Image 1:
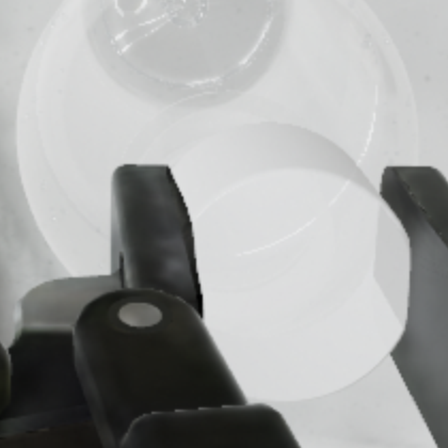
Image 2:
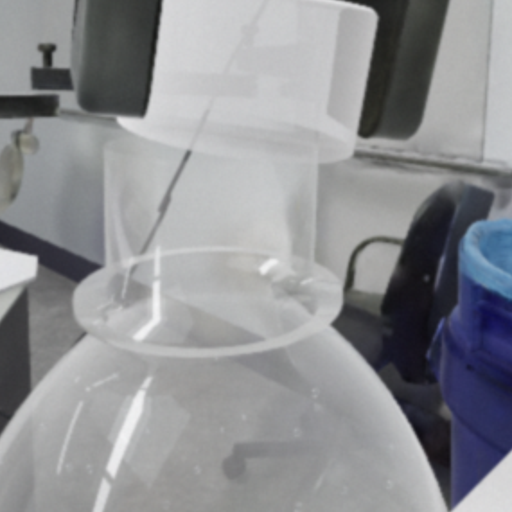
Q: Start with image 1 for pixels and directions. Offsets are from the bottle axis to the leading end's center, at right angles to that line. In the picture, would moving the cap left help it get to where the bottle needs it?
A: Yes
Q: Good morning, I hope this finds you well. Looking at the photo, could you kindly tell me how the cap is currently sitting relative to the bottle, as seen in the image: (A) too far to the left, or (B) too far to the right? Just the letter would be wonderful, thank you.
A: B
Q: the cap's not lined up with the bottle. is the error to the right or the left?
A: to the right
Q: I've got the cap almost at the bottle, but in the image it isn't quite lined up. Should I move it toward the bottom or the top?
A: bottom
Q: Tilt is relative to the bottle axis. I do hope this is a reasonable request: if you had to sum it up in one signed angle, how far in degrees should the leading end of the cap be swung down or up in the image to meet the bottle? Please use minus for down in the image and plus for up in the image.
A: -6°
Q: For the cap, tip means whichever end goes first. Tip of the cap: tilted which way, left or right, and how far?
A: 6° to the left
